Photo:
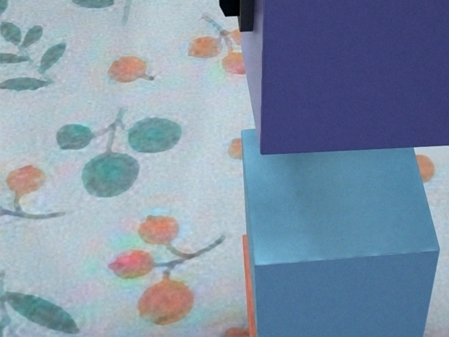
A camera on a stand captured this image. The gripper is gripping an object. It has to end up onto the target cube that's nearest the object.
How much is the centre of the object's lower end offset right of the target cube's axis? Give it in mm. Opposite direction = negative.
2.3
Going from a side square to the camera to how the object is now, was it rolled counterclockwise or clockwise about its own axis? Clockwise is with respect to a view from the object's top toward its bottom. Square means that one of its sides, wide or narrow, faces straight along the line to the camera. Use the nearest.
counterclockwise
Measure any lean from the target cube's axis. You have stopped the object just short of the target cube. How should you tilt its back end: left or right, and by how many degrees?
Left, 2°
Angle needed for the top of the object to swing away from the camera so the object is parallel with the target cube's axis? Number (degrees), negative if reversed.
-11
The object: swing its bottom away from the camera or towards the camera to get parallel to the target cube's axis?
away
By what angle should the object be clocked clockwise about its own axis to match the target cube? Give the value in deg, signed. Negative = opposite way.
1
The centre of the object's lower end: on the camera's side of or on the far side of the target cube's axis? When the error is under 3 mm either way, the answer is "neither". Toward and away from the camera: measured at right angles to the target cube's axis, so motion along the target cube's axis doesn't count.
far side
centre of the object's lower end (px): [345, 93]
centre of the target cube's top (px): [334, 185]
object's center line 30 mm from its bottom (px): [351, 22]
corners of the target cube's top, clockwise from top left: [239, 128], [406, 114], [441, 249], [253, 266]
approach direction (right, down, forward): [0.05, 0.66, 0.75]
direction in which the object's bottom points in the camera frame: [0.00, 0.79, 0.62]
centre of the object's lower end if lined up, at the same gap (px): [337, 113]
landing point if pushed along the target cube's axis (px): [341, 166]
